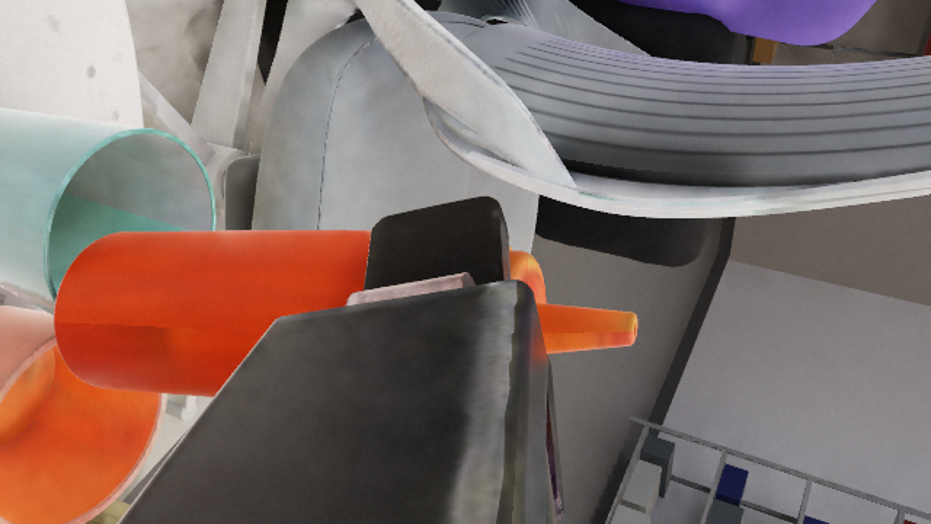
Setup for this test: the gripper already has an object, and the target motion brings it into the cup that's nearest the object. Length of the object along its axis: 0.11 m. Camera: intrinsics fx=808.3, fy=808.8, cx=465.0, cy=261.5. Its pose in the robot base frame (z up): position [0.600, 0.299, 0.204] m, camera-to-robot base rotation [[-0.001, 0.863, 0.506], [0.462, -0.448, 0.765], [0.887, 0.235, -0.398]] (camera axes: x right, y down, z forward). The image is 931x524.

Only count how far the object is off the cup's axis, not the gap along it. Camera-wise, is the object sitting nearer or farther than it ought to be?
nearer
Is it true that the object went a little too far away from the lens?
No
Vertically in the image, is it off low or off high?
Low
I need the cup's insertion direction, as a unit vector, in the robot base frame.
[0.00, 0.00, -1.00]
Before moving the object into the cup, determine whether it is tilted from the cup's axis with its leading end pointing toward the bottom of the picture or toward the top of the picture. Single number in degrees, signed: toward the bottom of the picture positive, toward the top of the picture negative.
9
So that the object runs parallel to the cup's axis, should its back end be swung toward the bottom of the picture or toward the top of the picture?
down
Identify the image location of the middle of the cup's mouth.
(139, 236)
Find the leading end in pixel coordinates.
(117, 309)
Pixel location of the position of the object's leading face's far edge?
(171, 323)
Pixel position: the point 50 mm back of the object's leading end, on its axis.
(314, 336)
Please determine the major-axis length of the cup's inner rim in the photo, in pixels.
206 px
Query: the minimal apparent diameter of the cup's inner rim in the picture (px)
158 px
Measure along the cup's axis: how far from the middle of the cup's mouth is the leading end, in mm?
3 mm
